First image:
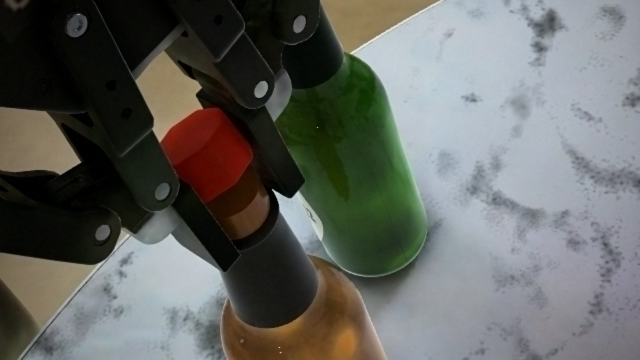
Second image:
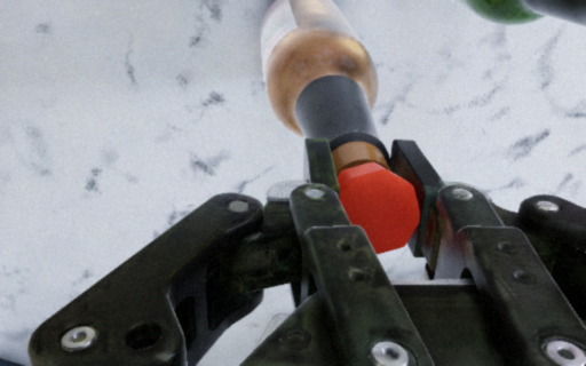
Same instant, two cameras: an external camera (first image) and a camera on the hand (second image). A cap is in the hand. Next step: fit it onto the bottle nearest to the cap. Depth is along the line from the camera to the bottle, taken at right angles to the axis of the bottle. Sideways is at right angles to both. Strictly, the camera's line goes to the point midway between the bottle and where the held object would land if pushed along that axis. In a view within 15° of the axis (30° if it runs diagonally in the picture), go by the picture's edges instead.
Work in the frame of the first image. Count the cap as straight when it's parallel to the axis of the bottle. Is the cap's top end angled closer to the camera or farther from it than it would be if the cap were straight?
It's angled farther from the camera.
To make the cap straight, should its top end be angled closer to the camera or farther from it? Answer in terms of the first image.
It should be angled closer to the camera.
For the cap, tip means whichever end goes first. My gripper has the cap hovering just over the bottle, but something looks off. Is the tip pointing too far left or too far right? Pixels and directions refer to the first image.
Too far right.
